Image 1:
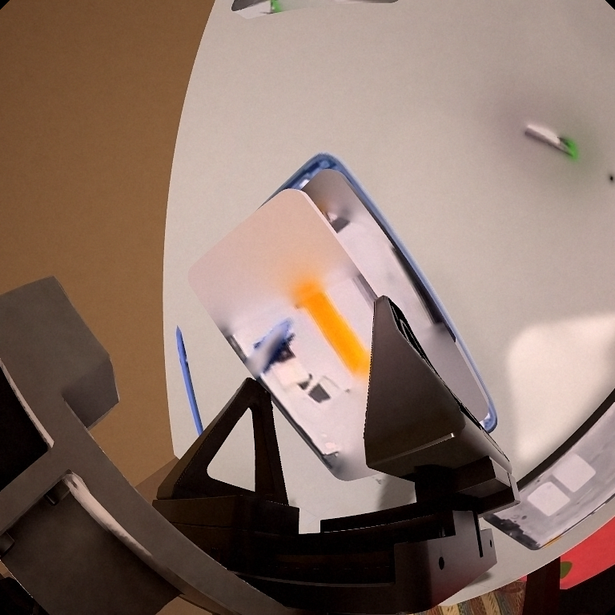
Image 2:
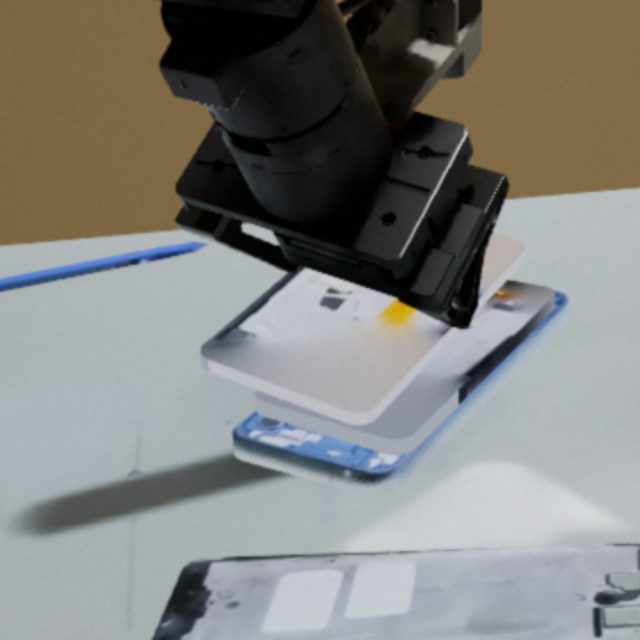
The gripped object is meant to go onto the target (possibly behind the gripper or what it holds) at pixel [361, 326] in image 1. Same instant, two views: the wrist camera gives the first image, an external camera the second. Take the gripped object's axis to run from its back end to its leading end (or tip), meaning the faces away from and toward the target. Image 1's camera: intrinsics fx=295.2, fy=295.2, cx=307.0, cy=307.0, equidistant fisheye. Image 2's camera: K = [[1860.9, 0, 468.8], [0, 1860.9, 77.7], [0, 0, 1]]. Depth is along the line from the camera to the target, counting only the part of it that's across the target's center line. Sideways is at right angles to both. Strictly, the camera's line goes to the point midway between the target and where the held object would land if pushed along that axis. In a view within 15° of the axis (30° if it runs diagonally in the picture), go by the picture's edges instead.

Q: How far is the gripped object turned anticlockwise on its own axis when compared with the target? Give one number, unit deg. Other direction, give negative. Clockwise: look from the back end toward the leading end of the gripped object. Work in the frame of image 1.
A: 1
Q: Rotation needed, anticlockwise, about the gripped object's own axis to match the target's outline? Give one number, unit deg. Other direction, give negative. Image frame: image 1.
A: -1
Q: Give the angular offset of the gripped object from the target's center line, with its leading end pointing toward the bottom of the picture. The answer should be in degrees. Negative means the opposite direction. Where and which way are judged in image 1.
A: -6
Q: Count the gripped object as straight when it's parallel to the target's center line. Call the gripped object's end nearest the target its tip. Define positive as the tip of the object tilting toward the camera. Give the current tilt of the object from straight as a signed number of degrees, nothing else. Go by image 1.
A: -6
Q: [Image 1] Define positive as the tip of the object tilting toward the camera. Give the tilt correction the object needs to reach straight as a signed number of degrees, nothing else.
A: 6
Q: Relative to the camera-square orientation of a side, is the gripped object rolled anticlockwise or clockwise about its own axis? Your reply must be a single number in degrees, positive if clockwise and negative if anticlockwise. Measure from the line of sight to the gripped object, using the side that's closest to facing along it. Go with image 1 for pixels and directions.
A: 21
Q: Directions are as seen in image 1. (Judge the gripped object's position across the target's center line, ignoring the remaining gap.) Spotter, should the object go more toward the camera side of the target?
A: Yes
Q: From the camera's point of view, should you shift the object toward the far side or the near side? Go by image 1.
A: The near side
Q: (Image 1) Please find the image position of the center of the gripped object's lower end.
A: [323, 354]
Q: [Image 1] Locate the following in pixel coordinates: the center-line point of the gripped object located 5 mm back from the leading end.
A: [320, 359]
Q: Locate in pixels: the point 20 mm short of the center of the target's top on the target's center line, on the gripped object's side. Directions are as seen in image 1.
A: [346, 341]
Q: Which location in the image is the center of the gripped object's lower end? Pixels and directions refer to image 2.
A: [374, 305]
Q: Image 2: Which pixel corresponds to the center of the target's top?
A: [414, 343]
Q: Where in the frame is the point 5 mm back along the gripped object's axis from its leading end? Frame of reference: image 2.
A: [374, 295]
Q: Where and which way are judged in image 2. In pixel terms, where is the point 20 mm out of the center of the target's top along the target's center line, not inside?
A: [412, 300]
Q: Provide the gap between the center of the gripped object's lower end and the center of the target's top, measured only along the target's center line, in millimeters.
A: 15 mm
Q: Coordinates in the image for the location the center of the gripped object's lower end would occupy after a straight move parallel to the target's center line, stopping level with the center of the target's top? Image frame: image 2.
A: [376, 336]
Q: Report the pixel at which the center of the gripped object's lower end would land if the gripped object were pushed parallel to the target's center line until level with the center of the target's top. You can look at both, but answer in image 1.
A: [336, 343]
